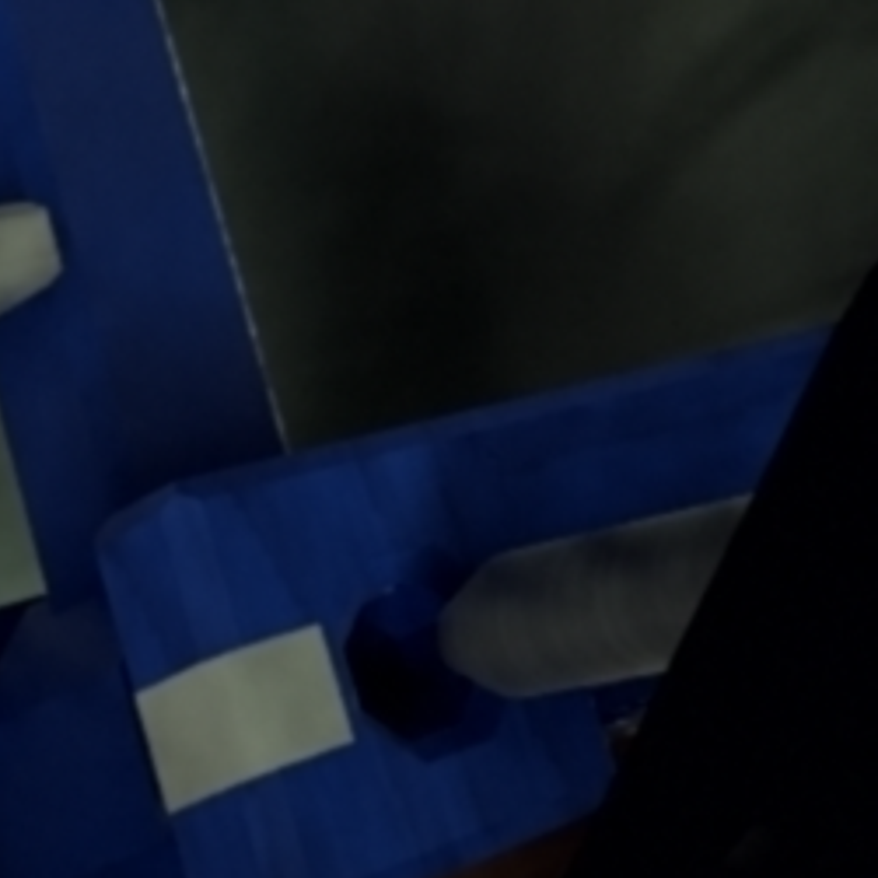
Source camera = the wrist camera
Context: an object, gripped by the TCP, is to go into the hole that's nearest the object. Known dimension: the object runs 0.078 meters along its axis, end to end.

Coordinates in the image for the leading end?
x=460, y=635
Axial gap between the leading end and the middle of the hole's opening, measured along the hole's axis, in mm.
1.9 mm
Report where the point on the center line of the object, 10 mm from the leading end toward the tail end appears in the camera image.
x=608, y=604
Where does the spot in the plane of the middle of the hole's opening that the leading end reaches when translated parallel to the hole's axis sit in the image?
x=431, y=648
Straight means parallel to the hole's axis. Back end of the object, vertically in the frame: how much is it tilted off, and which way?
7°, down
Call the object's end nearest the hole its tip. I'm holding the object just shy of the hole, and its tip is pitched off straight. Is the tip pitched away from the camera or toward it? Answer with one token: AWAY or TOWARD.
AWAY
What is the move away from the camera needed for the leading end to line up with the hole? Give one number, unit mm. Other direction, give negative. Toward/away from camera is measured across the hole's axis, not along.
-0.3
